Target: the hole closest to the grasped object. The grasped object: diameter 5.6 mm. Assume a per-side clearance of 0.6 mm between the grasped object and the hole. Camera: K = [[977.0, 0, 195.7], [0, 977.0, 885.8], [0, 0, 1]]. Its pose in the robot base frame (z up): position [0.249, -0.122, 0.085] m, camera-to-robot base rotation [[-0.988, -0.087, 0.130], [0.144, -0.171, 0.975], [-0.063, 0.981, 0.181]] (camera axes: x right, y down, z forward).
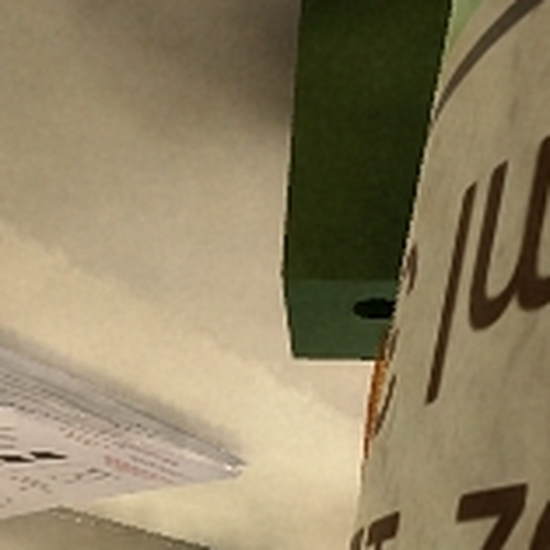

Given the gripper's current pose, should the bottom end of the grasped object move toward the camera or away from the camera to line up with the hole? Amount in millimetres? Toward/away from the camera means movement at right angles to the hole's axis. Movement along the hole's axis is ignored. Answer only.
Toward, 1.8 mm

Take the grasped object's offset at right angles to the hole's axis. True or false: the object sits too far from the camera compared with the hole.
True

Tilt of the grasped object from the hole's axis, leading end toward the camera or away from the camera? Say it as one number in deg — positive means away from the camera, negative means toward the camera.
-6.2

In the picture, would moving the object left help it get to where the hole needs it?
Yes

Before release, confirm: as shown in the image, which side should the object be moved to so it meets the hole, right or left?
Left

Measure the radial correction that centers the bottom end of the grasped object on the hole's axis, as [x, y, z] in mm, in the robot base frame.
[2.6, -1.7, 0.0]

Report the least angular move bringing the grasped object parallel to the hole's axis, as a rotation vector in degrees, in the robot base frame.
[6, 0, 0]

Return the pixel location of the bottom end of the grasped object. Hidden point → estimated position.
[395, 327]

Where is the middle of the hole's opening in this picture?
[376, 309]

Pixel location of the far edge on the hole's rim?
[376, 319]

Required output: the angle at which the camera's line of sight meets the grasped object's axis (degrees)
76.6 degrees

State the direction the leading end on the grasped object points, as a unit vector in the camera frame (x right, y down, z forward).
[0.04, -0.96, -0.29]

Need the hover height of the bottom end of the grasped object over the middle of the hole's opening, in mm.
1.6 mm

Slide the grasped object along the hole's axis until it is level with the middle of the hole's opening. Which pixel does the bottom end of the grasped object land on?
[396, 314]

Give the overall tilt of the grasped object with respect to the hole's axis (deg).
6.2 degrees
